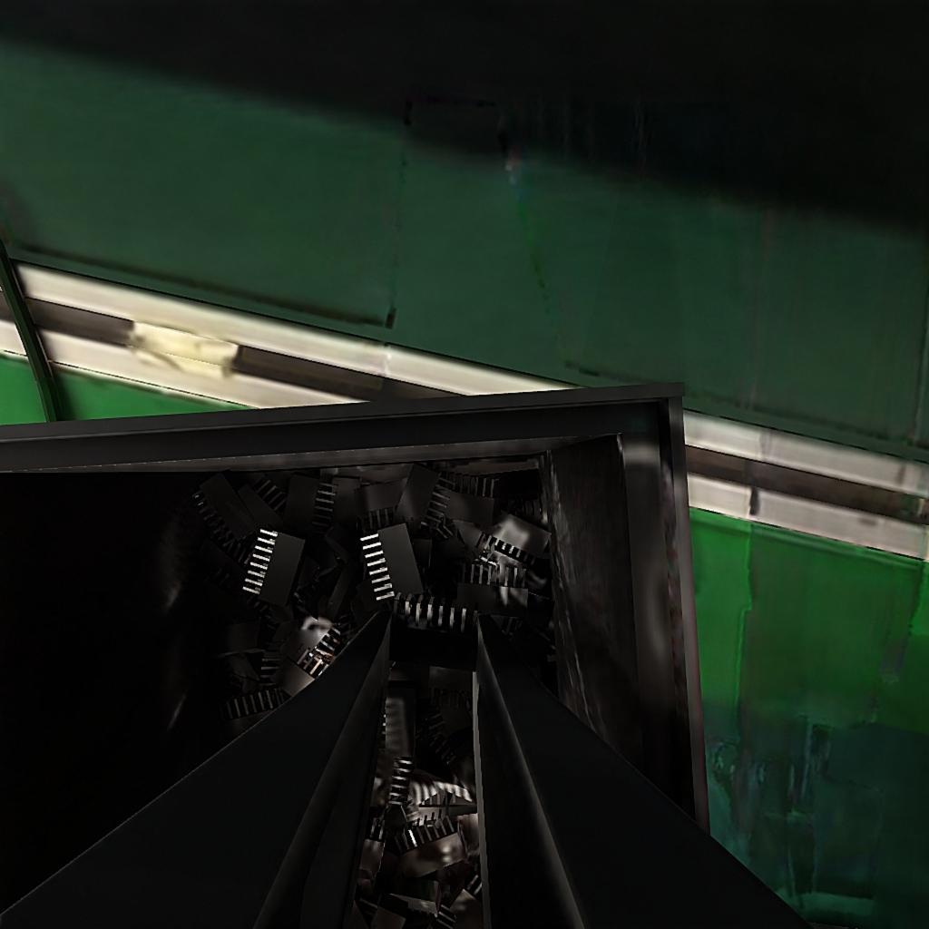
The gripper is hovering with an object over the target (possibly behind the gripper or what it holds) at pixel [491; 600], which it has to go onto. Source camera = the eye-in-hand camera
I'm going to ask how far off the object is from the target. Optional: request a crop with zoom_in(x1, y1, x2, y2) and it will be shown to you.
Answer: zoom_in(290, 440, 600, 750)
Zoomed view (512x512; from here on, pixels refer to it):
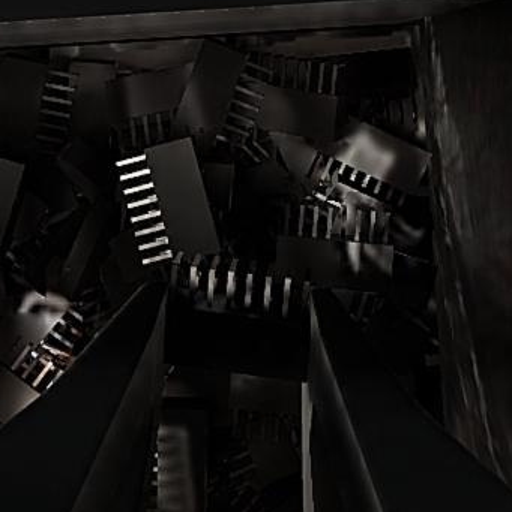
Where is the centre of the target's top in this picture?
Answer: (333, 264)
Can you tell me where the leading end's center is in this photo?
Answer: (240, 306)
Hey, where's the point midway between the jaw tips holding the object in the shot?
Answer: (237, 319)
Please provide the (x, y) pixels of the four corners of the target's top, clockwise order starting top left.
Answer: (277, 234), (394, 245), (390, 294), (273, 283)
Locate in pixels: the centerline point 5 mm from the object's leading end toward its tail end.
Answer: (235, 325)
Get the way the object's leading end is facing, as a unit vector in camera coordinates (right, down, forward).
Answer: [0.09, -0.17, 0.98]
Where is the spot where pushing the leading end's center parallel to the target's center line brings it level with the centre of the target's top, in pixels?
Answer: (255, 251)
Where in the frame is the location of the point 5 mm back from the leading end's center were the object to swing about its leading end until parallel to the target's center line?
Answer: (237, 318)
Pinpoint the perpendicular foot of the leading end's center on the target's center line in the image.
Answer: (341, 323)
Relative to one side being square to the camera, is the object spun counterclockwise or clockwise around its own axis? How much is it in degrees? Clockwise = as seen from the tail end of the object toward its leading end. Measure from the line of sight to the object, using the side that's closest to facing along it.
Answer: counterclockwise, 10.9 degrees
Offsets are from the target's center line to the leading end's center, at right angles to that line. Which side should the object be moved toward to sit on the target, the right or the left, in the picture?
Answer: right
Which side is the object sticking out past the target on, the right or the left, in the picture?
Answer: left
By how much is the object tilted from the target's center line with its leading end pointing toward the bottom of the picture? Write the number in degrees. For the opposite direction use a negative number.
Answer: -10.3
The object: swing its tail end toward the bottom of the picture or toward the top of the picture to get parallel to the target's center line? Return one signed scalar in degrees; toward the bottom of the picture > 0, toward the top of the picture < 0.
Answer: -10.3
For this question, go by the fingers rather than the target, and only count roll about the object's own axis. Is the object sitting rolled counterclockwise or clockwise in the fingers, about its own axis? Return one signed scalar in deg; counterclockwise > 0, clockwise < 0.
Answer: -1.3
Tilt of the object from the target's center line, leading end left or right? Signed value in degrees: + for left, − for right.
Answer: -4.0
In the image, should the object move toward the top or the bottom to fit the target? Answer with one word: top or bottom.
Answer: bottom
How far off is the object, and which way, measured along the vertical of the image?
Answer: 2.3 mm toward the top
